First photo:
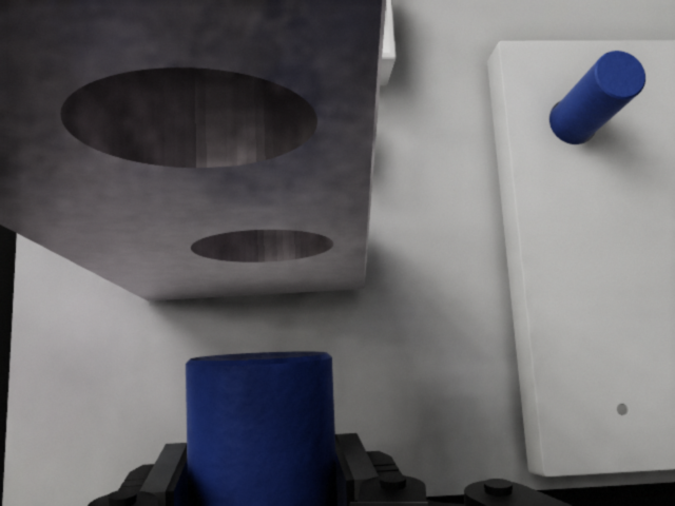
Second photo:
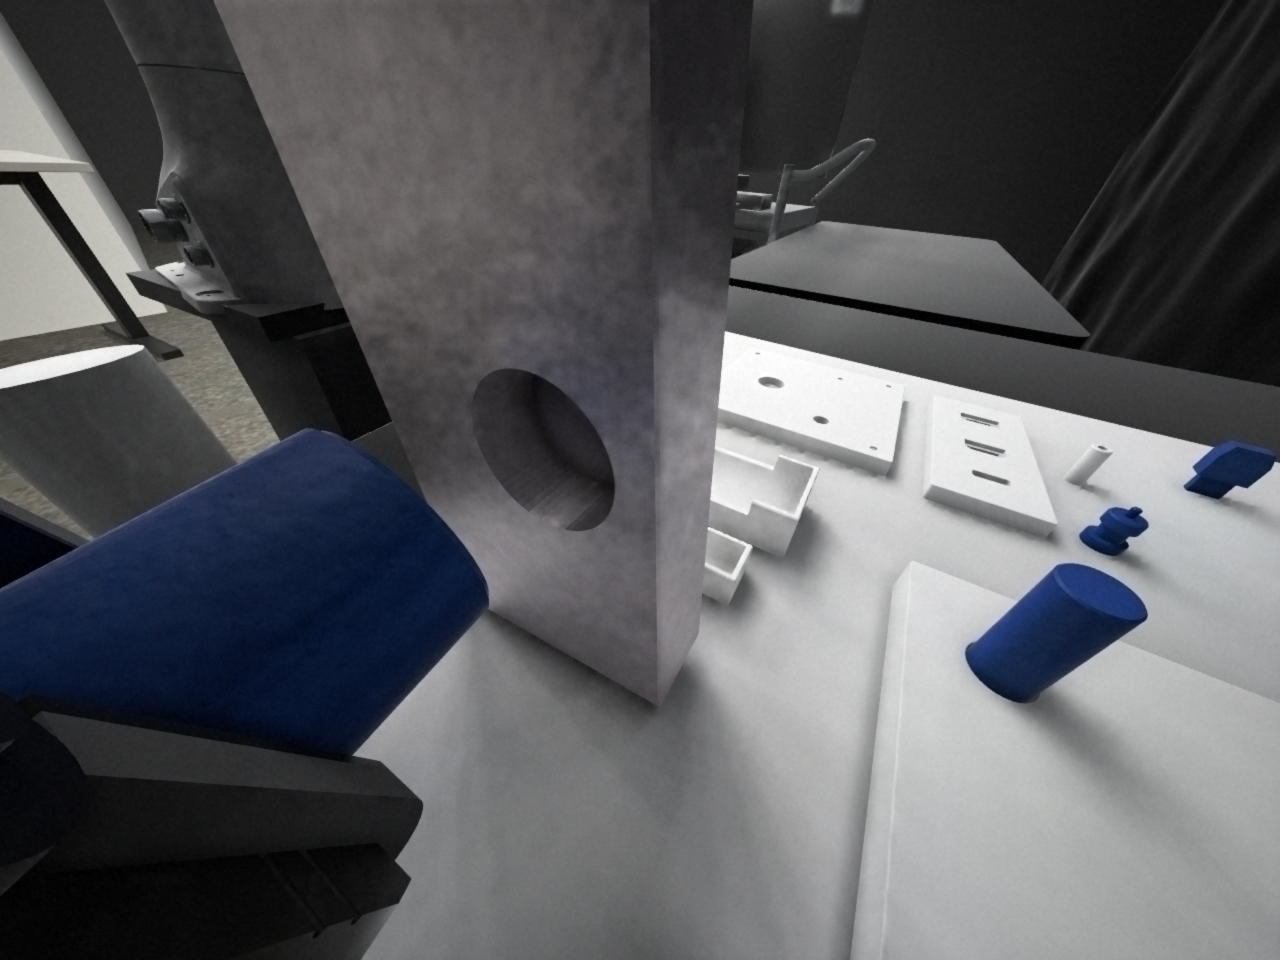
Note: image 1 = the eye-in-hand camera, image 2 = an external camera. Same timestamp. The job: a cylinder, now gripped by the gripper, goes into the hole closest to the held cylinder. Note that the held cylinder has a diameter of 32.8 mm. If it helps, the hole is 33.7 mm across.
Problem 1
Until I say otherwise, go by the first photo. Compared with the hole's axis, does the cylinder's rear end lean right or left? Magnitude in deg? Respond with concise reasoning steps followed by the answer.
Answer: Leading end at (259, 355)
30 mm back along its center line: (263, 491)
If it were straight, that would be at (263, 495)
The difference has a component of 0.1 px left
At about 4.59 px/mm, that's 0.1 / 4.59 = 0.0 mm
Its rear end leans asin(0.0 / 30) = 0° that way
Answer: 0 degrees

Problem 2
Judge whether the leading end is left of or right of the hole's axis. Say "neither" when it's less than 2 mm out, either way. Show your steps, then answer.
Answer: Leading end at (259, 355), hole at (262, 247)
Gap along the axis ≈ 25.7 mm
Pushed straight in, it lands at (256, 244)
Its miss has a component of 6.6 px left
Scale that way ≈ 4.27 px/mm
Offset = 6.6 / 4.27 = 1.5 mm
Answer: neither

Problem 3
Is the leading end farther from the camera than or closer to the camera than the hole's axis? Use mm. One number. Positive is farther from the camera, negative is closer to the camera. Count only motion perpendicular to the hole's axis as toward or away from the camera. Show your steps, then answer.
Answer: The first photo: leading end at (259, 355), hole at (262, 247)
The second photo: leading end at (403, 525), hole at (538, 457)
Let g be the gap along the axis, d the offset away from the first photo's camera, and s the offset to the right in the first photo
s ≈ -1.5 mm
In the first photo it looks 24.4 mm out along the axis: 0.97 g + 0.23 d = 24.4
In the second photo it looks -3.0 mm across the axis (down is positive): 0.7 d + 0.72 s = -3.0
Solving: g = 25.8 mm, d = -2.7 mm
Answer: -2.7

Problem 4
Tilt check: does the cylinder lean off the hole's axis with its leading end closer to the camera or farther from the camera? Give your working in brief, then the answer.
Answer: If it were straight, the cylinder would be seen about 85° from end-on
It's seen about 93° from end-on
Its rear end leans 93 - 85 = 8° farther from the camera, so its leading end points closer to the camera
Answer: Closer
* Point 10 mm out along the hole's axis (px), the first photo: (264, 288)
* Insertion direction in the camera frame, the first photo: [-0.05, -0.98, 0.22]
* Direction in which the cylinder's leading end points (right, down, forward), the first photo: [-0.04, -1.00, 0.09]
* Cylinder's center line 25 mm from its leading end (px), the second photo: (190, 692)
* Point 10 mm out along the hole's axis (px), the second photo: (498, 485)
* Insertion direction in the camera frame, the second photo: [0.50, -0.51, 0.70]
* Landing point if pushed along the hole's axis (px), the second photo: (531, 442)
